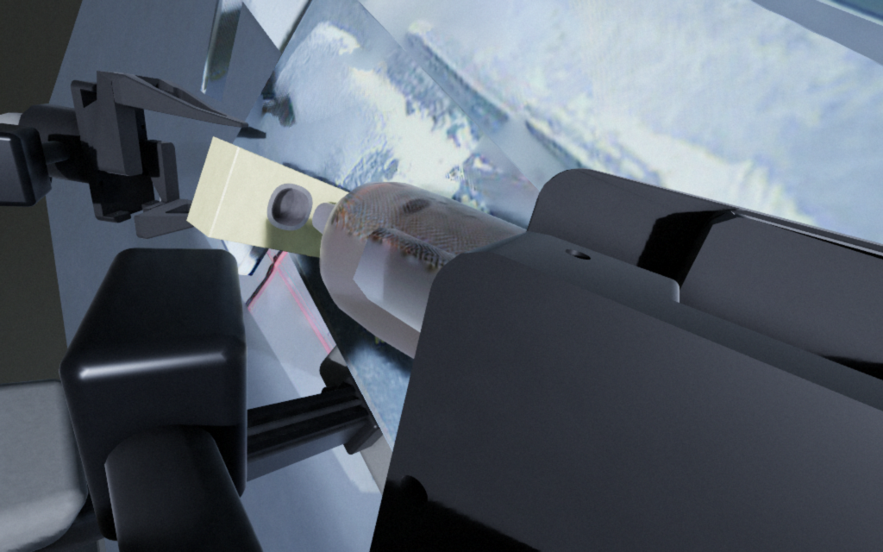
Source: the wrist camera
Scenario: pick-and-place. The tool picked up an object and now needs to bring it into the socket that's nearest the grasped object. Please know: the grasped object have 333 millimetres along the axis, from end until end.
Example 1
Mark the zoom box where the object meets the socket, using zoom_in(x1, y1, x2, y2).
zoom_in(250, 140, 430, 320)
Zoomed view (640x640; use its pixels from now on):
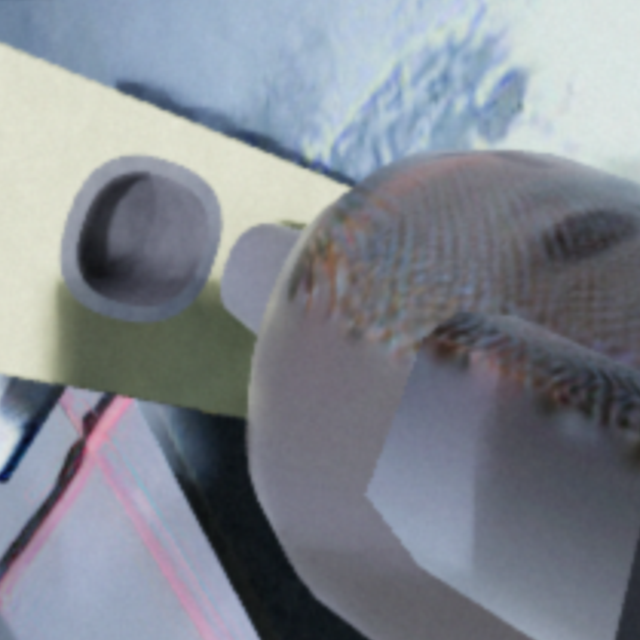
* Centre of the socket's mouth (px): (144, 240)
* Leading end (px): (267, 274)
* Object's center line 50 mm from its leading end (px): (487, 387)
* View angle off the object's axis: 39.4 degrees
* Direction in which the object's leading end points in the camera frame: [-0.77, -0.39, 0.51]
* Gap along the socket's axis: 16 mm
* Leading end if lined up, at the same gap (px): (203, 271)
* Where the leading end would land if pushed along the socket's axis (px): (209, 245)
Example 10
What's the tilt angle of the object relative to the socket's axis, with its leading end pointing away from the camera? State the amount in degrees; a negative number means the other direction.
-1.0
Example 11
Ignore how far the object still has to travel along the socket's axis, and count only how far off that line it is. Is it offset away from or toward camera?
Away
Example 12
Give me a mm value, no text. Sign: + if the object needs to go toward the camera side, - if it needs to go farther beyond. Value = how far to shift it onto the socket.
11
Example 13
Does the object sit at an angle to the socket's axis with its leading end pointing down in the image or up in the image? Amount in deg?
Up, 0.5 degrees
